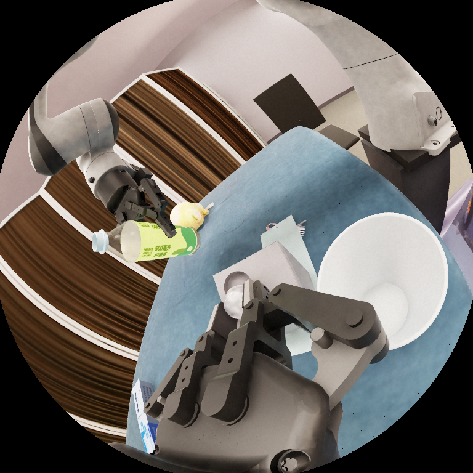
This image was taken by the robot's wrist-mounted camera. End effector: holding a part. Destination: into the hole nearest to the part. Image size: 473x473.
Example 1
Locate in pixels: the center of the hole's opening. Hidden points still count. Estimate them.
[237, 286]
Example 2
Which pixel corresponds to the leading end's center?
[241, 299]
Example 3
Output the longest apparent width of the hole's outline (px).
32 px
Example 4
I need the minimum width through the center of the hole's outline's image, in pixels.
28 px
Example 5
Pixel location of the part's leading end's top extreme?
[238, 285]
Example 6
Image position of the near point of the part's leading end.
[257, 296]
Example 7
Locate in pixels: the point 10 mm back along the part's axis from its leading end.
[240, 305]
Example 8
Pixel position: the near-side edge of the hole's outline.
[252, 285]
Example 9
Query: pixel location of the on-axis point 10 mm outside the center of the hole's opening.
[232, 287]
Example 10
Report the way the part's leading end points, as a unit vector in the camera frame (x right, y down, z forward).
[0.14, -0.11, 0.98]
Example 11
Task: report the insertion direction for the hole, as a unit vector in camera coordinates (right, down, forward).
[0.47, 0.25, 0.85]
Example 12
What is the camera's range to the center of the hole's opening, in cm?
16.1 cm
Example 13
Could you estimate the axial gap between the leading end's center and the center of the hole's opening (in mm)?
10.1 mm
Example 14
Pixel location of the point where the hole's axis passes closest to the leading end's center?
[232, 287]
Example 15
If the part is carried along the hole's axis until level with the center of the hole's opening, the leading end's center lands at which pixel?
[246, 298]
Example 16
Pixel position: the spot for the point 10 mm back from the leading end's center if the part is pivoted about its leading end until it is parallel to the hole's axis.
[236, 300]
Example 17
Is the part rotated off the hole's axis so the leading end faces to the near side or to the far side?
Far side
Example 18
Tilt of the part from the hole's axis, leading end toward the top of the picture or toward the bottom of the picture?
Up
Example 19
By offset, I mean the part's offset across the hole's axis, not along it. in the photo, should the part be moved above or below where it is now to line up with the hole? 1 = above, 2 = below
1
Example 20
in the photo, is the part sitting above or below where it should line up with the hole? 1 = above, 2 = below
2
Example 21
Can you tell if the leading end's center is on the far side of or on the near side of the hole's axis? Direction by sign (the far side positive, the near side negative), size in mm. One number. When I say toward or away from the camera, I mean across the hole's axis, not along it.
-8.0
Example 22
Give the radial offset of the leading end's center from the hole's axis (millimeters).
14.3 mm
